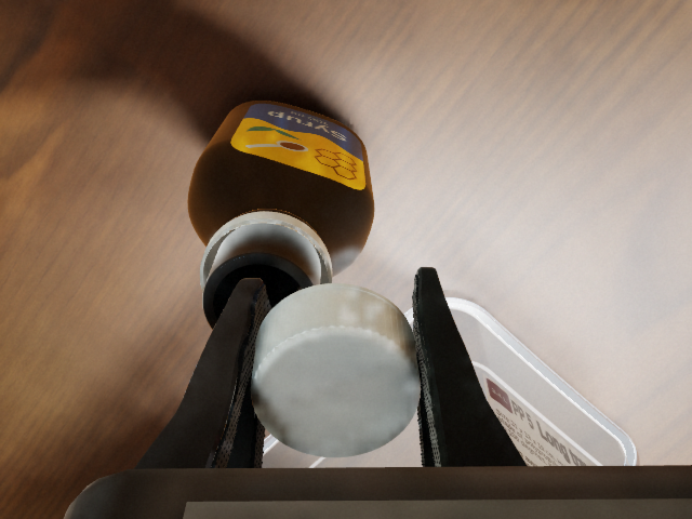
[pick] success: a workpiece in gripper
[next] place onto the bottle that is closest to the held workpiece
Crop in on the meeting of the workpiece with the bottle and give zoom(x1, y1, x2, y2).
zoom(140, 99, 560, 519)
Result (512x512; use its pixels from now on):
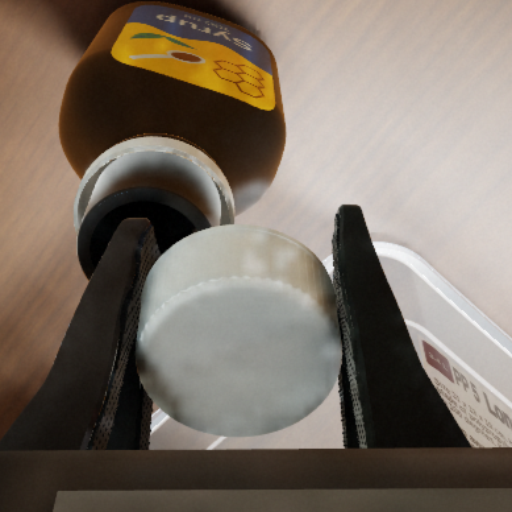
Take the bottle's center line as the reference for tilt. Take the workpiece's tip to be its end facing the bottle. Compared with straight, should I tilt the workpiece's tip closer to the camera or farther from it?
Farther from the camera.
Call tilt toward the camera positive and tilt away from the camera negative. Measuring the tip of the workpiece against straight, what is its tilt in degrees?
+4.1°
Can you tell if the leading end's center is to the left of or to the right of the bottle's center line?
right
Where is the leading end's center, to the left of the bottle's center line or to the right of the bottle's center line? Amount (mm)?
right, 16.1 mm
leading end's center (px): [238, 306]
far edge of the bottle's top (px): [141, 313]
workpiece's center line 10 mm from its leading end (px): [238, 347]
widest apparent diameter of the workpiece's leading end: 194 px
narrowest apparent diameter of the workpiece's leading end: 157 px
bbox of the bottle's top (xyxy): [75, 188, 217, 312]
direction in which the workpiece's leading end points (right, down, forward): [-0.02, -0.49, 0.87]
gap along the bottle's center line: 16.8 mm
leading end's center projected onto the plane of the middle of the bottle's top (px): [239, 255]
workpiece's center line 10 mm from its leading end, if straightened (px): [237, 343]
